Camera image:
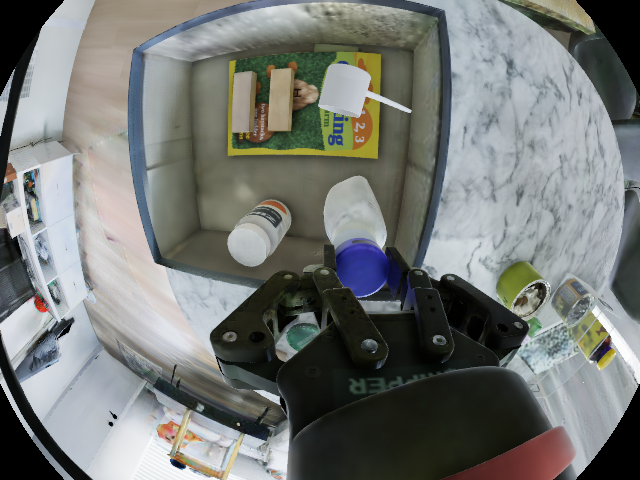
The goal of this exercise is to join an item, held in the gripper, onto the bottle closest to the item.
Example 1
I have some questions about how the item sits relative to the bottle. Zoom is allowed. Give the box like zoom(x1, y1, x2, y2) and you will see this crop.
zoom(310, 220, 410, 320)
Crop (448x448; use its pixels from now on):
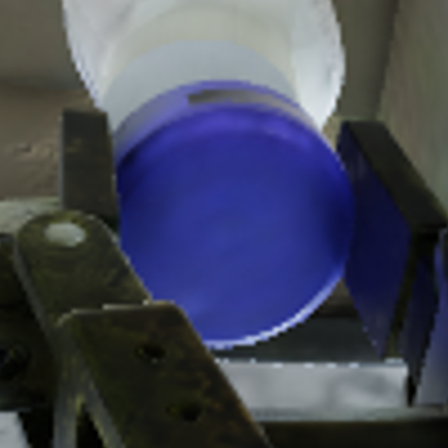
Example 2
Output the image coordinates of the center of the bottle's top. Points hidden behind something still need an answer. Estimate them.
(200, 134)
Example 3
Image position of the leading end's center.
(213, 192)
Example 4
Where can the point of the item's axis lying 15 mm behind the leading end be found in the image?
(227, 234)
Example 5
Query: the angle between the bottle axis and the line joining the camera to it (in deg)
28°
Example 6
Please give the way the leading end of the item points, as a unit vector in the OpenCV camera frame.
[0.01, -0.32, 0.95]
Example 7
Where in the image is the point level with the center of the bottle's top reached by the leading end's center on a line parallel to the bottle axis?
(213, 145)
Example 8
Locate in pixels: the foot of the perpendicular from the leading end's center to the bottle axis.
(199, 181)
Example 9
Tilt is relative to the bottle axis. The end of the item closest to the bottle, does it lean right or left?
It leans left.
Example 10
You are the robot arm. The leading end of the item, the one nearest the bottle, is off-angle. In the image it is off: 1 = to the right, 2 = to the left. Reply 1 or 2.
2
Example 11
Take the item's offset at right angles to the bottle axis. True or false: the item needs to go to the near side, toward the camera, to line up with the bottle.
True
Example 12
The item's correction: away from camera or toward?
Toward the camera.
